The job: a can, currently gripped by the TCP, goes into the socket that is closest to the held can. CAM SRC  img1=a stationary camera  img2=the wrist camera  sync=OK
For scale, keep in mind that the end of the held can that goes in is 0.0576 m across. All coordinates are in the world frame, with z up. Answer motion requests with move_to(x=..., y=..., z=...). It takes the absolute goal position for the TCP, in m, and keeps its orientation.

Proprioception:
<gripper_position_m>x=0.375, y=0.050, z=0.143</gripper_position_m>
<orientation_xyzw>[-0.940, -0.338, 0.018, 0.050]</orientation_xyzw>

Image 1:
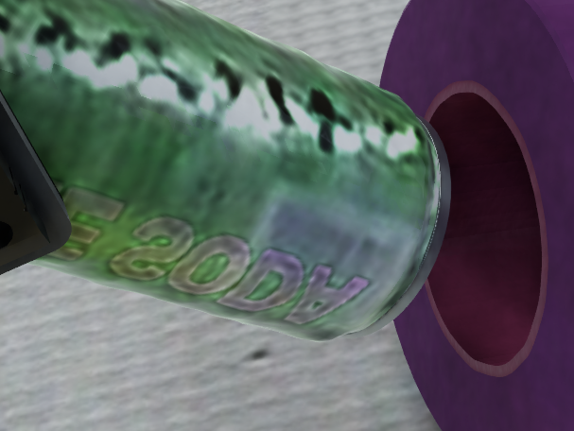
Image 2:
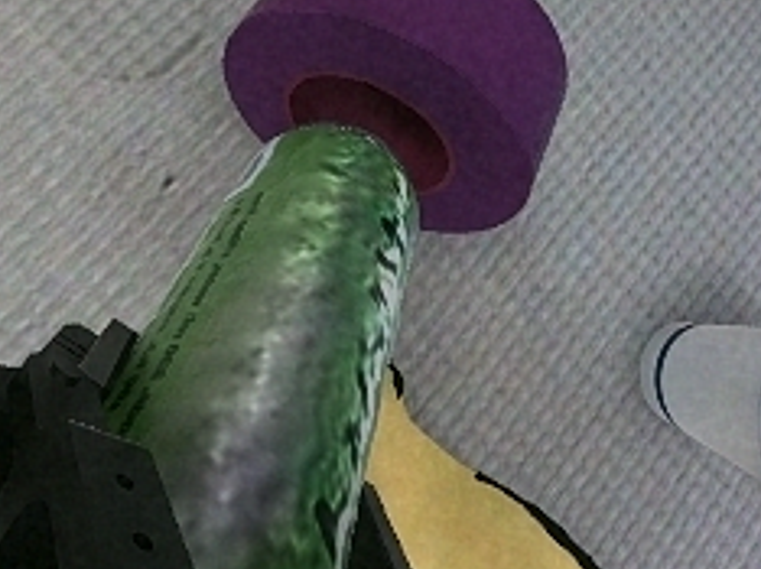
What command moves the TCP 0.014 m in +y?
move_to(x=0.375, y=0.064, z=0.143)
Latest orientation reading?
[-0.940, -0.338, 0.018, 0.050]
